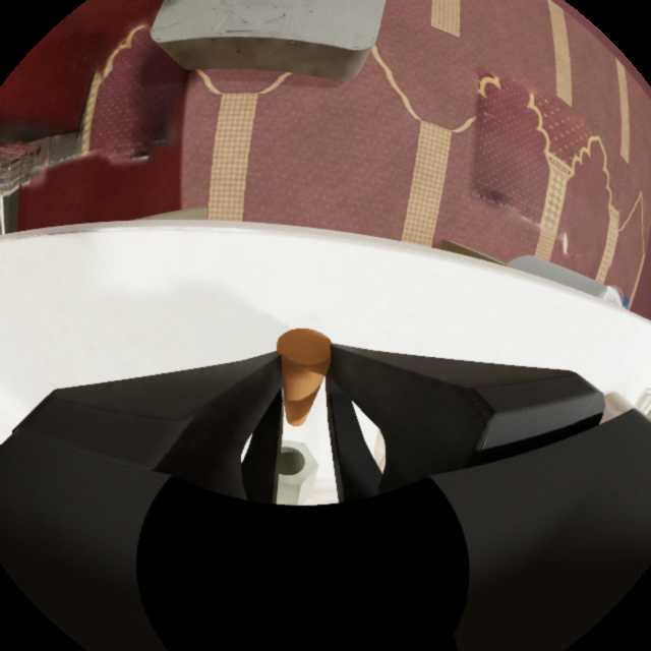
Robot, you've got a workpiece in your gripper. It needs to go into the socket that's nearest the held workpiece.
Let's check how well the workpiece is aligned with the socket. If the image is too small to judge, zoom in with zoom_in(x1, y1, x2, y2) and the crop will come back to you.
zoom_in(180, 260, 420, 500)
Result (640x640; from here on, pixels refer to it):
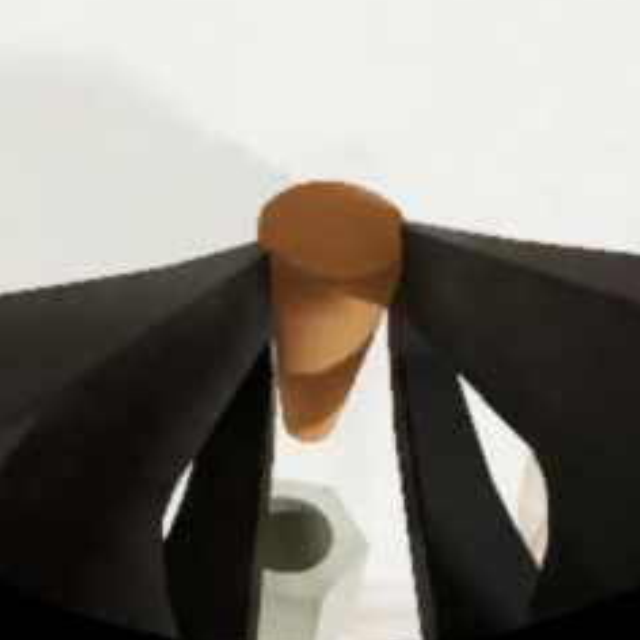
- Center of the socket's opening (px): [285, 533]
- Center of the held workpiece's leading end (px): [308, 425]
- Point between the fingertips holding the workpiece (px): [333, 278]
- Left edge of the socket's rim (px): [236, 527]
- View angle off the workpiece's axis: 33°
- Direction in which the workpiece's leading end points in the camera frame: [-0.15, 0.79, 0.60]
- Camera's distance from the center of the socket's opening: 12.1 cm
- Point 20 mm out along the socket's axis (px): [293, 451]
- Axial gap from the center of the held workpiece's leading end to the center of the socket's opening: 18 mm
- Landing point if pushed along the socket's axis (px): [299, 500]
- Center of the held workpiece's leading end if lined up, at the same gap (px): [293, 460]
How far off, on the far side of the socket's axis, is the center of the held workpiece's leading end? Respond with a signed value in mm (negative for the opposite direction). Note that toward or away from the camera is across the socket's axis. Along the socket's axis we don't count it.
7
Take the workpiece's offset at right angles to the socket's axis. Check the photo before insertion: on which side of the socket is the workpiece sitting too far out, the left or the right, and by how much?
The right, 2 mm
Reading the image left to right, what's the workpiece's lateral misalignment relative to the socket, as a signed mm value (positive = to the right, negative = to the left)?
+2 mm
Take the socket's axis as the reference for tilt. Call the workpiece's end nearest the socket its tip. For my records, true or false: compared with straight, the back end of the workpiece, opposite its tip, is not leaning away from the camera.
True
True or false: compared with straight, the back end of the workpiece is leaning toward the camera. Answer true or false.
true
